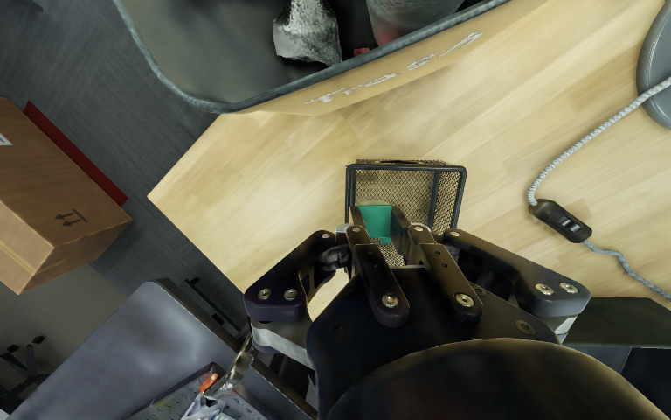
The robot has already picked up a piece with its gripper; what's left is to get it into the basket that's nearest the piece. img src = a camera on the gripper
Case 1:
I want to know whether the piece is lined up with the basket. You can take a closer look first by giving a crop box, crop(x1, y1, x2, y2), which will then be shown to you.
crop(240, 70, 520, 350)
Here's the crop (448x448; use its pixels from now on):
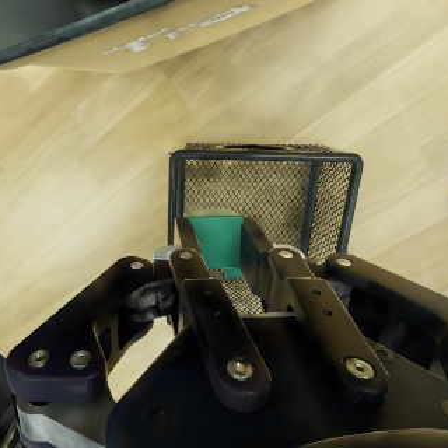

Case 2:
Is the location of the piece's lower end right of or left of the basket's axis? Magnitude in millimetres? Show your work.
Leading end at (206, 232), basket at (253, 251)
Gap along the axis ≈ 10.6 mm
Pushed straight in, it lands at (205, 226)
Its miss has a component of 41.4 px left
Scale that way ≈ 1.78 px/mm
Offset = 41.4 / 1.78 = 23.3 mm
Final answer: 23.3 mm left

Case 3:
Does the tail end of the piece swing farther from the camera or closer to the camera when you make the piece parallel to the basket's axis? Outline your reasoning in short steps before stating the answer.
Leading end at (206, 232)
20 mm back along its center line: (213, 240)
If it were straight, that would be at (206, 246)
The difference has a component of 4.0 px closer to the camera
At about 1.91 px/mm, that's 4.0 / 1.91 = 2.1 mm
Its tail end leans asin(2.1 / 20) = 6° that way, so its leading end points farther from the camera
Final answer: Farther

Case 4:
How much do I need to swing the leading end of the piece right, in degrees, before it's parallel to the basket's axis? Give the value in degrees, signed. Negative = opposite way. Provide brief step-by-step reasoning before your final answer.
Leading end at (206, 232)
20 mm back along its center line: (213, 240)
If it were straight, that would be at (206, 246)
The difference has a component of 7.8 px right
At about 2.07 px/mm, that's 7.8 / 2.07 = 3.8 mm
Its tail end leans asin(3.8 / 20) = 11° that way, so its leading end points left
Final answer: 11

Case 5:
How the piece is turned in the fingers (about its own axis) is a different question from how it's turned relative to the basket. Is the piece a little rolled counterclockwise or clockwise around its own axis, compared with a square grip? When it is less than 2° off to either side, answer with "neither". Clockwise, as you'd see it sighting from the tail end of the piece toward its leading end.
neither

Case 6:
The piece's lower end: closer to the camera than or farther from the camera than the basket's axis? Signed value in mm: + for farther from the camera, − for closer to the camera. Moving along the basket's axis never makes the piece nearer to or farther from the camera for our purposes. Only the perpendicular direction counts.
-21.0

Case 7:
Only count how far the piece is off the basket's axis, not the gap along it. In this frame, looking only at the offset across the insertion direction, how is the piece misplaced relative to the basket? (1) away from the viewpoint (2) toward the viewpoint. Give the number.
2
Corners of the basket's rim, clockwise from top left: (176, 158), (355, 161), (322, 333), (173, 322)
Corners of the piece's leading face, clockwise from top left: (183, 209), (230, 208), (228, 255), (182, 255)
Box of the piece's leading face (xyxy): [182, 208, 230, 255]
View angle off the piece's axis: 16°
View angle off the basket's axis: 25°
